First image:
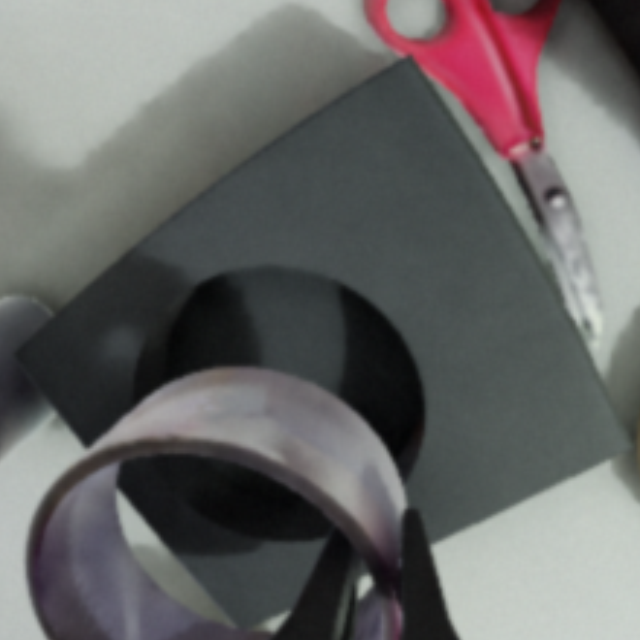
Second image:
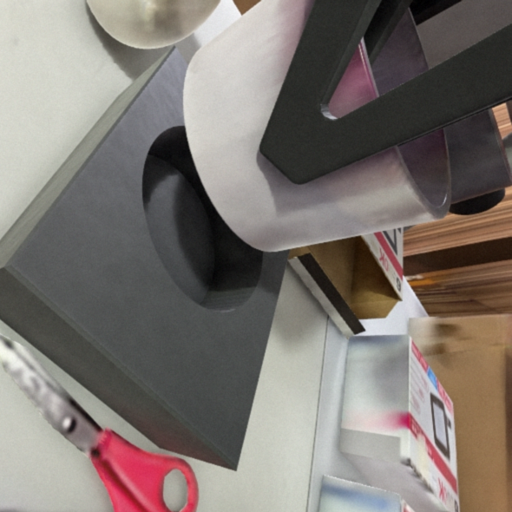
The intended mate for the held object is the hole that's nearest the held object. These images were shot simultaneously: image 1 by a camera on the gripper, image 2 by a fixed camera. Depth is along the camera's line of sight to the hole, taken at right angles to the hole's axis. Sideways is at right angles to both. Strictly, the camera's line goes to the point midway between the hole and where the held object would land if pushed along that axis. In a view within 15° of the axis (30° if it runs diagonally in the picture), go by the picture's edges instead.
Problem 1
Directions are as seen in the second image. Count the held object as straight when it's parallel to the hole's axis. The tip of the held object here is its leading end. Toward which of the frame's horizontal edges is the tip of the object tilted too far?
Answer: Toward the top edge
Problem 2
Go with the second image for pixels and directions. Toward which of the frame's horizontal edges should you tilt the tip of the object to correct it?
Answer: Toward the bottom edge
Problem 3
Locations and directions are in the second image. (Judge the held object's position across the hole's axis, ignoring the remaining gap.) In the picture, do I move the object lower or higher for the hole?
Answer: Move it lower in the picture.
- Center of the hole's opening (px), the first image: [273, 414]
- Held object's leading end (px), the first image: [249, 517]
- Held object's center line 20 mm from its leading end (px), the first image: [229, 560]
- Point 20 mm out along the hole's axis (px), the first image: [256, 445]
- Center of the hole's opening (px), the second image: [210, 216]
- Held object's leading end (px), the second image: [251, 148]
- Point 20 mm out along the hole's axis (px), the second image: [258, 200]
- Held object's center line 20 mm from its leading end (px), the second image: [311, 120]
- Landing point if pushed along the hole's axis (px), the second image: [200, 173]
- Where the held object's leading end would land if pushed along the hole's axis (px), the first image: [267, 477]
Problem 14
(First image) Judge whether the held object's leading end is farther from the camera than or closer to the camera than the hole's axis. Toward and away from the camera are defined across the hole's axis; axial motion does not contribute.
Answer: Farther
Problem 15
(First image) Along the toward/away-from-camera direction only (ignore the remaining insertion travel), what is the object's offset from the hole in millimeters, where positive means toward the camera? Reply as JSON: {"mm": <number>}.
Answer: {"mm": -18.3}
